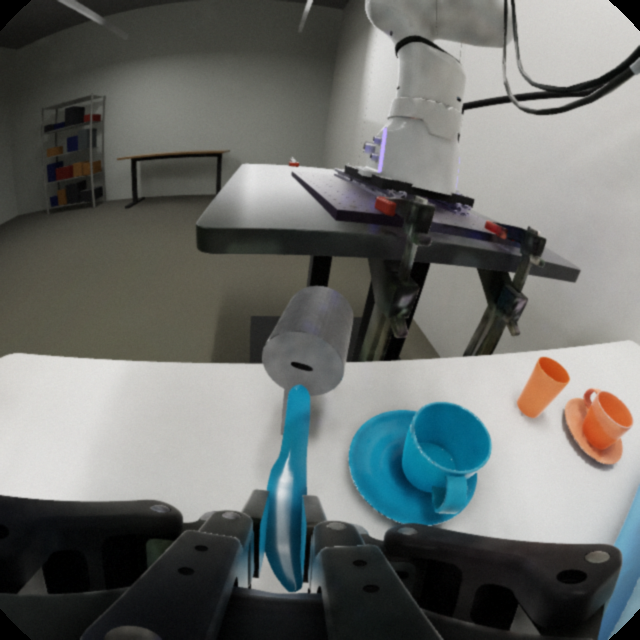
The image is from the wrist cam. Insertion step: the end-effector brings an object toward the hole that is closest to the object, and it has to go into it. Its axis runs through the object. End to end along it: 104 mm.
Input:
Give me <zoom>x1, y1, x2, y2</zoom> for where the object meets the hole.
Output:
<zoom>220, 340, 350, 470</zoom>
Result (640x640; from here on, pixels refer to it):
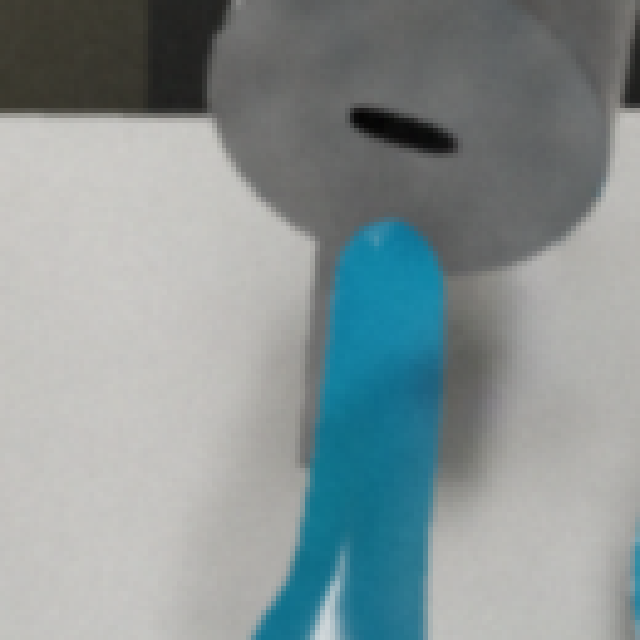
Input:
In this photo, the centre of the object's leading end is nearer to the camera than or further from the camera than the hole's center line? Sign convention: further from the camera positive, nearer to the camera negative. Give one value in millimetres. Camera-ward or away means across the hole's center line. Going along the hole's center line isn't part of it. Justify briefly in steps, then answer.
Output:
Leading end at (394, 225), hole at (402, 131)
Gap along the axis ≈ 11.2 mm
Pushed straight in, it lands at (416, 160)
Its miss has a component of 22.5 px further from the camera
Scale that way ≈ 6.27 px/mm
Offset = 22.5 / 6.27 = 3.6 mm
Answer: 3.6
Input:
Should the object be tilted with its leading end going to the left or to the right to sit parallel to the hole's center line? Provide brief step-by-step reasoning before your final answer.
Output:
Leading end at (394, 225)
30 mm back along its center line: (372, 444)
If it were straight, that would be at (322, 436)
The difference has a component of 50.1 px to the right
At about 10.42 px/mm, that's 50.1 / 10.42 = 4.8 mm
Its rear end leans asin(4.8 / 30) = 9° that way, so its leading end points to the left
Answer: Right
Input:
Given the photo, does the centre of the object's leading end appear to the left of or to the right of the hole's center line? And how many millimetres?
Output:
Right, 2.6 mm
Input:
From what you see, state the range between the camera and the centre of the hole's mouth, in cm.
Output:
16.8 cm
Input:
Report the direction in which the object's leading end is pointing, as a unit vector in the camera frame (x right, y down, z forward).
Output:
[0.02, -0.54, 0.84]
